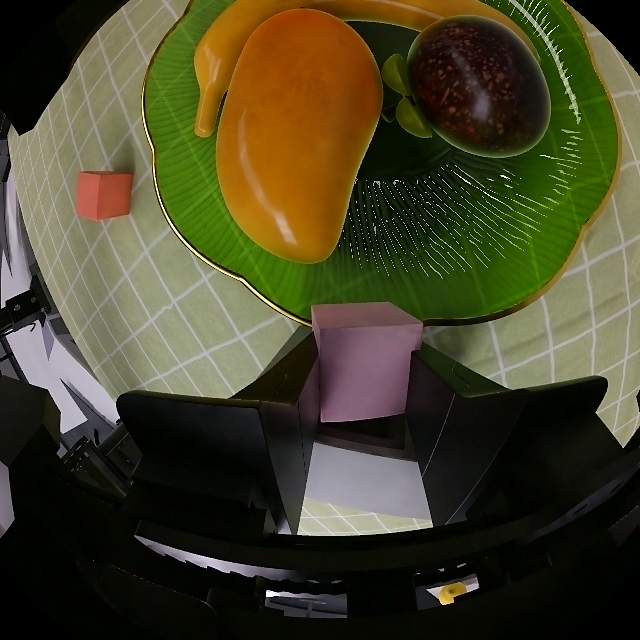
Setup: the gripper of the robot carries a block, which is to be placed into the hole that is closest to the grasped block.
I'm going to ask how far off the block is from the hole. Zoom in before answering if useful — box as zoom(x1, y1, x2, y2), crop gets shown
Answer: zoom(270, 280, 500, 510)
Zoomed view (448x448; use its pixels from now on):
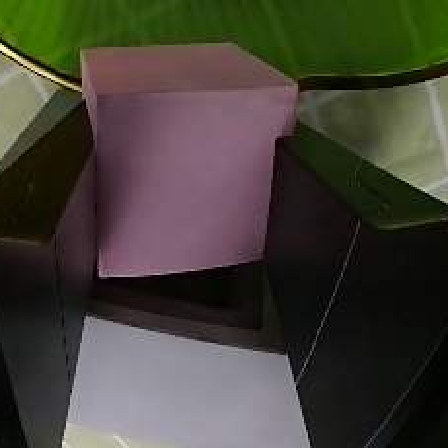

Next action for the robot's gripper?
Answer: Swing the block's back end 7.1 deg right and 8.2 deg to the near side, pivoting on its leading end. Roll it 19.7 deg clockwise, as seen from its back end. Shift the block 3 mm to the far side. Then guide it straight in.

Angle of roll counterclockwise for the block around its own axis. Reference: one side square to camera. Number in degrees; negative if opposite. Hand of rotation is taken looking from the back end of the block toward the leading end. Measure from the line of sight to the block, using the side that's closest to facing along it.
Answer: 12.7
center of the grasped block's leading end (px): [172, 224]
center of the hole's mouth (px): [168, 237]
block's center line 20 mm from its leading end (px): [174, 133]
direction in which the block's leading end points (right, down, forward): [0.03, 0.96, 0.26]
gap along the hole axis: 6 mm
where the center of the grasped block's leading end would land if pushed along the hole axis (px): [168, 246]
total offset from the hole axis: 3 mm
